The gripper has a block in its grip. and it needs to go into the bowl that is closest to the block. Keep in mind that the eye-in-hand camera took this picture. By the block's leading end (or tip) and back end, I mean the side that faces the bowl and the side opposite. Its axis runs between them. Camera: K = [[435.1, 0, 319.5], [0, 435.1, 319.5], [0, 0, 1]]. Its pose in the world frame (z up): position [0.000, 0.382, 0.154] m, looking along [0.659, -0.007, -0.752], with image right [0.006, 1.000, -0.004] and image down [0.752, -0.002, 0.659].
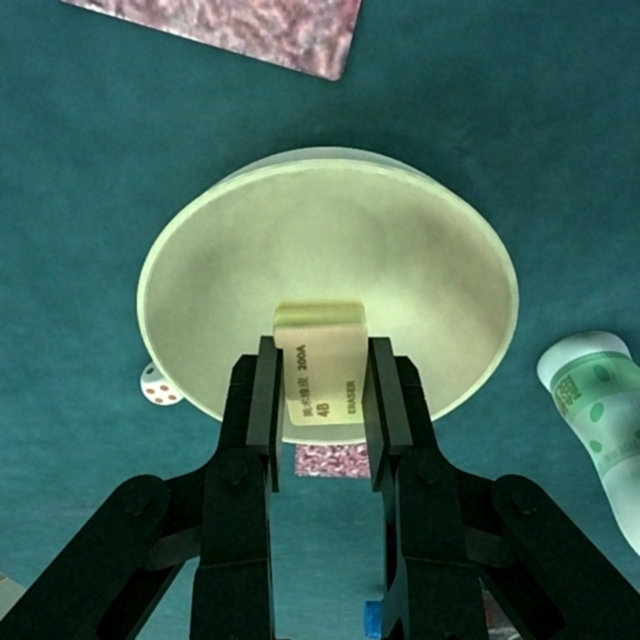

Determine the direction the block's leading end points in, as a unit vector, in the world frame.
[0.02, -0.01, -1.00]
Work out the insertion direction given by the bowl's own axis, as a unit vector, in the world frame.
[0.00, 0.00, -1.00]
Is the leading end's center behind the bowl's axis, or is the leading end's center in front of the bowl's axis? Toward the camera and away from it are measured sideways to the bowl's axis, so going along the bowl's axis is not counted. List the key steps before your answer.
Leading end at (324, 350), bowl at (326, 342)
Gap along the axis ≈ 2.2 mm
Pushed straight in, it lands at (324, 345)
Its miss has a component of 3.0 px away from the viewer
Scale that way ≈ 2.26 px/mm
Offset = 3.0 / 2.26 = 1.3 mm
Answer: behind
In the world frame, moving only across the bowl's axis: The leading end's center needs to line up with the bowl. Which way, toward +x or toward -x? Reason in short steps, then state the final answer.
Move to the right ≈ 0.9 mm, along [-0.01, 1.00, 0.00]
Move away from the viewer ≈ -1.3 mm, along [1.00, 0.01, 0.00]
x: 0.9 × -0.01 + -1.3 × 1.0 = -1.3 mm
Answer: -x
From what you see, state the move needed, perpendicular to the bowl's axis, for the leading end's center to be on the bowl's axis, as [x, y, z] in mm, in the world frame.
[-1.4, 0.8, 0.0]
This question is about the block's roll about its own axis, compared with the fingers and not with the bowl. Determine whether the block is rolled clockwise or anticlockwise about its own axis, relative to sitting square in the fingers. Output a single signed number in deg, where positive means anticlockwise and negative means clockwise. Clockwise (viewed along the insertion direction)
+6
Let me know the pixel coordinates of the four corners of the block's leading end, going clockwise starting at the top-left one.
(274, 299), (363, 293), (365, 393), (292, 397)
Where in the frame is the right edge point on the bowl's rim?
(504, 341)
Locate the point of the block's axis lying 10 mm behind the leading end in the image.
(324, 374)
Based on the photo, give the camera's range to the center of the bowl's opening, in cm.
13.7 cm
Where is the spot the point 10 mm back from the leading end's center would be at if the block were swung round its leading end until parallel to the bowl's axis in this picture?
(324, 374)
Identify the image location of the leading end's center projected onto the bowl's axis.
(327, 347)
